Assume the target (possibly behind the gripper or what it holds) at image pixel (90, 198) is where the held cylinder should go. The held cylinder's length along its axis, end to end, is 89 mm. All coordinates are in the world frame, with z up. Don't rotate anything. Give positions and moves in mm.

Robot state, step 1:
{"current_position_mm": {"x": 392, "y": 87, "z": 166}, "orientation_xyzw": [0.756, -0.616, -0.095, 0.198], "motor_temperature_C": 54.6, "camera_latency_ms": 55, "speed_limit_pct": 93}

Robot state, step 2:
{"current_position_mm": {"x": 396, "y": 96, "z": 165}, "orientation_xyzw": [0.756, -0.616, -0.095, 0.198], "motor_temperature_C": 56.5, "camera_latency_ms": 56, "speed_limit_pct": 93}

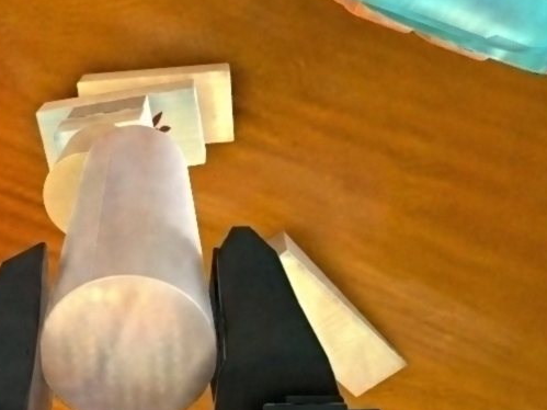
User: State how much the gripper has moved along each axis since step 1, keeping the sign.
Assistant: {"x": 4, "y": 9, "z": -1}
